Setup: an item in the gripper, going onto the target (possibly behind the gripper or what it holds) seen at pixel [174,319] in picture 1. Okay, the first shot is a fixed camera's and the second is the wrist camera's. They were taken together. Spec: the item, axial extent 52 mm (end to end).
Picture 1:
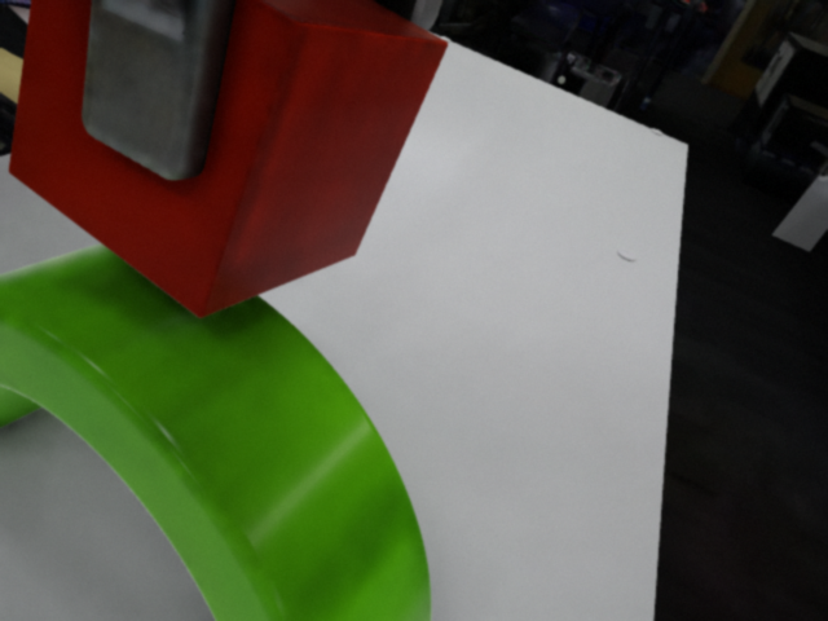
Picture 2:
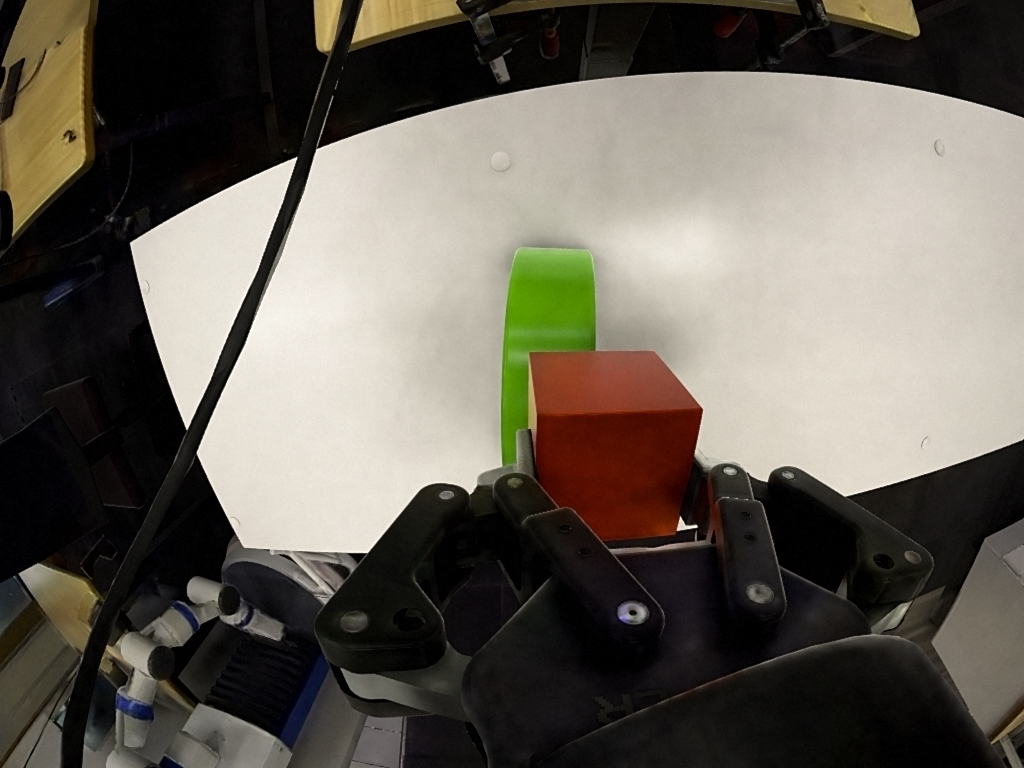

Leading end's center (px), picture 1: (199, 219)
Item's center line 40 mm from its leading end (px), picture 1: (253, 32)
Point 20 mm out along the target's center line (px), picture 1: (186, 231)
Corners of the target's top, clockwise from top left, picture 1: (33, 325), (207, 256), (291, 313), (130, 404)
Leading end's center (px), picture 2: (589, 408)
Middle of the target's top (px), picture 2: (545, 426)
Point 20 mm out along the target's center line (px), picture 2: (543, 448)
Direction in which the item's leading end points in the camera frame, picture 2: [-0.01, -0.40, 0.91]
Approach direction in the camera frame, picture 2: [0.11, -0.36, 0.93]
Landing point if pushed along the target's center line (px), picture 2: (588, 399)
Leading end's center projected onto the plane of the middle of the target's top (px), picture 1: (194, 255)

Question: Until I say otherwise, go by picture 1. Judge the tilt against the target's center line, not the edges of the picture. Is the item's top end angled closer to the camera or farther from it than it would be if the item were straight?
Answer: It's angled farther from the camera.

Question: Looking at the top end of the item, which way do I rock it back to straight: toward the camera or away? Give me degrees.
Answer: Toward the camera, 3°

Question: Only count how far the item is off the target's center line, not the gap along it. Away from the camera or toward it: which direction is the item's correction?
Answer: Toward the camera.

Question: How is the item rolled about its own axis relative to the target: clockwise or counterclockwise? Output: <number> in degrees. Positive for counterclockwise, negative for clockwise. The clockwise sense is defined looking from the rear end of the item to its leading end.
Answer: 1

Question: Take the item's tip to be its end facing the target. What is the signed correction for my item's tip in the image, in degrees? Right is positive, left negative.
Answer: 6°

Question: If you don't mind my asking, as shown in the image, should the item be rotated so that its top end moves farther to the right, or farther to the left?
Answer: Its top end should move 6° farther to the left.
